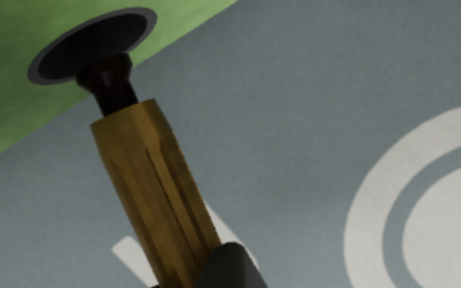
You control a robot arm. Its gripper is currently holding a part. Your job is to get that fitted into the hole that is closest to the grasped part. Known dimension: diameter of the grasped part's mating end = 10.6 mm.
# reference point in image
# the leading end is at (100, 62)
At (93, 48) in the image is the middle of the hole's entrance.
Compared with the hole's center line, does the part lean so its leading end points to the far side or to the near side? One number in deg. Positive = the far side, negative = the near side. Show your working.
If it were straight, the part would be seen about 72° from end-on
It's seen about 82° from end-on
Its rear end leans 82 - 72 = 10° to the far side, so its leading end points to the near side
Answer: -10
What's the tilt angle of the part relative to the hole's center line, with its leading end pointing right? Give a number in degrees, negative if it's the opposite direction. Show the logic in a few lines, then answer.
Leading end at (100, 62)
30 mm back along its center line: (190, 263)
If it were straight, that would be at (206, 259)
The difference has a component of 16.3 px left
At about 7.22 px/mm, that's 16.3 / 7.22 = 2.3 mm
Its rear end leans asin(2.3 / 30) = 4° that way, so its leading end points right
Answer: 4
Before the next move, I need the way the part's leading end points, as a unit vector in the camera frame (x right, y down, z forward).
[-0.39, -0.90, -0.19]
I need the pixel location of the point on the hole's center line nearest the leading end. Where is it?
(101, 62)
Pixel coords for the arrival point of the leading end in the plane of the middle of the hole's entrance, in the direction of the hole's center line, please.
(92, 48)
